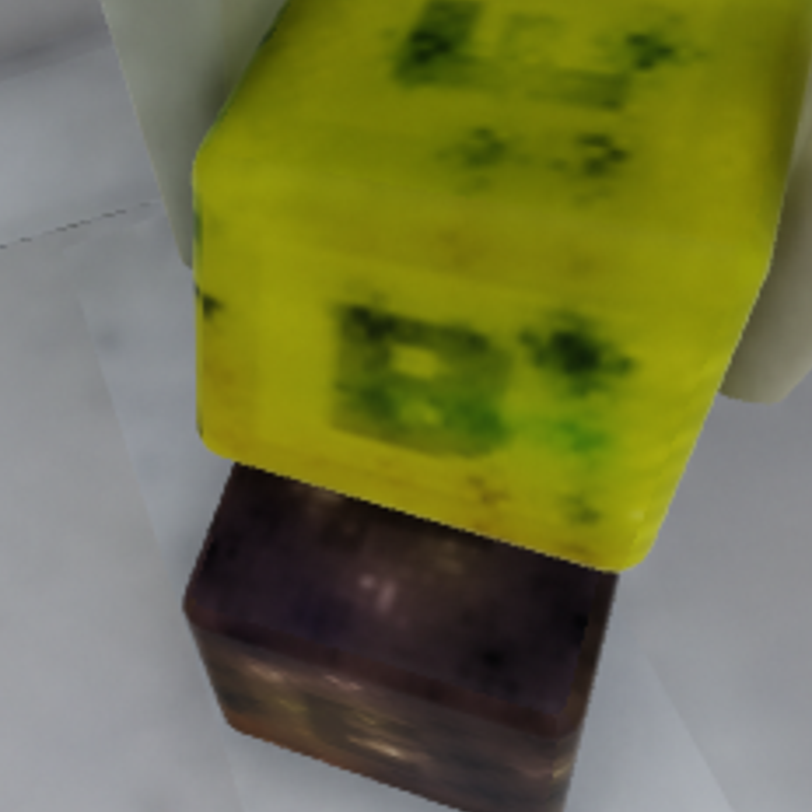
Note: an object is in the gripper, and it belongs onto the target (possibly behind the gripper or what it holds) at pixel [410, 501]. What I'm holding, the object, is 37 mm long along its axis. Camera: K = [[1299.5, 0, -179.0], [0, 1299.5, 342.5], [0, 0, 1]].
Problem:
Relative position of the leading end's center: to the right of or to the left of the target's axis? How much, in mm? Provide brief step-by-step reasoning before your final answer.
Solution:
Leading end at [449, 373], target at [410, 501]
Gap along the axis ≈ 12.6 mm
Pushed straight on, it lands at [450, 441]
Its miss has a component of 41.2 px right
Scale that way ≈ 11.07 px/mm
Offset = 41.2 / 11.07 = 3.7 mm
Final answer: Right, 3.7 mm
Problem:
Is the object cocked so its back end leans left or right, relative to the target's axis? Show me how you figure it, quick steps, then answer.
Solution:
Leading end at [449, 373]
30 mm back along its center line: [499, 116]
If it were straight, that would be at [449, 159]
The difference has a component of 52.3 px right
At about 14.68 px/mm, that's 52.3 / 14.68 = 3.6 mm
Its back end leans asin(3.6 / 30) = 7° that way, so its leading end points left
Final answer: Right
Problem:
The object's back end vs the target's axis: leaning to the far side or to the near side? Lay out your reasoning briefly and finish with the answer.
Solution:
Leading end at [449, 373]
30 mm back along its center line: [499, 116]
If it were straight, that would be at [449, 159]
The difference has a component of 43.4 px to the far side
At about 9.79 px/mm, that's 43.4 / 9.79 = 4.4 mm
Its back end leans asin(4.4 / 30) = 8° that way, so its leading end points to the near side
Final answer: Far side
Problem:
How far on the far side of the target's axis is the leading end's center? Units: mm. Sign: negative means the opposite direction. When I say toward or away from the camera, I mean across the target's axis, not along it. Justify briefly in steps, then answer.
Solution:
Leading end at [449, 373], target at [410, 501]
Gap along the axis ≈ 12.6 mm
Pushed straight on, it lands at [450, 441]
Its miss has a component of 61.4 px to the far side
Scale that way ≈ 8.83 px/mm
Offset = 61.4 / 8.83 = 7.0 mm
Final answer: 7.0
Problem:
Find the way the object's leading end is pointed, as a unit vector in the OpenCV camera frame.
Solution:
[0.22, 0.67, 0.71]
